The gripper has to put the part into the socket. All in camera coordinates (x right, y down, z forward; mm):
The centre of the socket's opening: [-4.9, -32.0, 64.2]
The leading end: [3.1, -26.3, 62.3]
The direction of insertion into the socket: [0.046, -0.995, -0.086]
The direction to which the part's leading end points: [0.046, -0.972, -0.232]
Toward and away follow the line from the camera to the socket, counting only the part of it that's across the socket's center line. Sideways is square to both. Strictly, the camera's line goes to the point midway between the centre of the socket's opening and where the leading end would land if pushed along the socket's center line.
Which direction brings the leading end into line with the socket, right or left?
Left
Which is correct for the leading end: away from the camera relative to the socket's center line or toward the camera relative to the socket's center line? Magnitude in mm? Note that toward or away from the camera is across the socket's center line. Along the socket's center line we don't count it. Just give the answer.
Toward, 2.6 mm
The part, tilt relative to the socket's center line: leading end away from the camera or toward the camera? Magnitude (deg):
Toward, 8°
